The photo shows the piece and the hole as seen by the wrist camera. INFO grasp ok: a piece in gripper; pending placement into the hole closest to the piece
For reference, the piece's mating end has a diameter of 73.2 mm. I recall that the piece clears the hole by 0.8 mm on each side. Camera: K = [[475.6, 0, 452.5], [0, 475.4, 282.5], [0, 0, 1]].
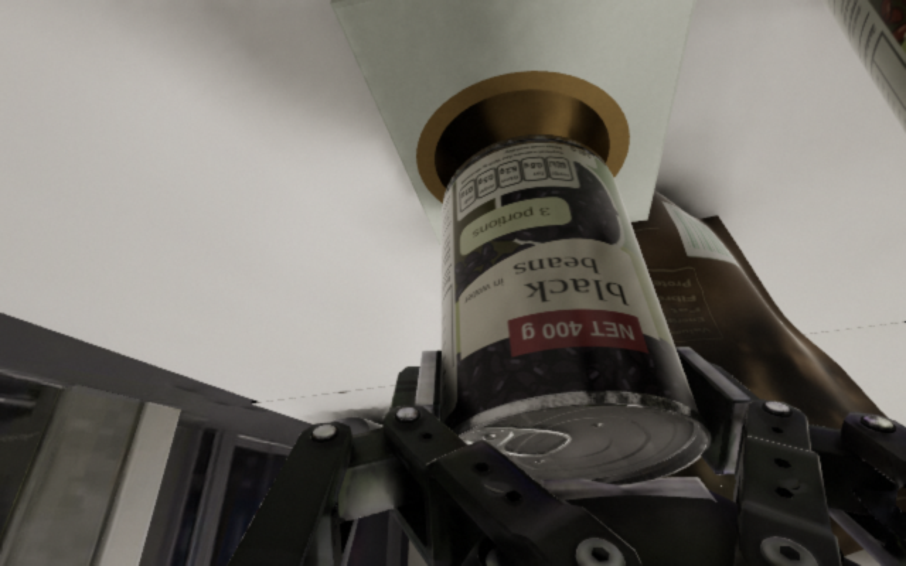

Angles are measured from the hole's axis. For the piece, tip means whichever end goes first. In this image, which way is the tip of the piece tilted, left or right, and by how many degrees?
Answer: Left, 3 degrees
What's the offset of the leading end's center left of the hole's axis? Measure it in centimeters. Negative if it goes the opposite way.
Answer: -0.11
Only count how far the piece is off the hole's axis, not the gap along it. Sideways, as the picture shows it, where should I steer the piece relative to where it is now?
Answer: Further left
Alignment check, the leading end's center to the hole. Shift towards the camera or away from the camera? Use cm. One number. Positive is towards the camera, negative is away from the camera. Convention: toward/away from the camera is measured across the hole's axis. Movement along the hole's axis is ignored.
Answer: +0.62
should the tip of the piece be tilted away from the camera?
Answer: no
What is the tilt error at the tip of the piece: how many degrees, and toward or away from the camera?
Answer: 10° away from the camera
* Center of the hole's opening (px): (520, 161)
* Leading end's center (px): (526, 206)
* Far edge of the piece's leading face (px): (532, 261)
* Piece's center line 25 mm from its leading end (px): (534, 250)
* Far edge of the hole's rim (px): (525, 213)
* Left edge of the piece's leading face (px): (444, 219)
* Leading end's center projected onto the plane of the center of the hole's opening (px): (523, 170)
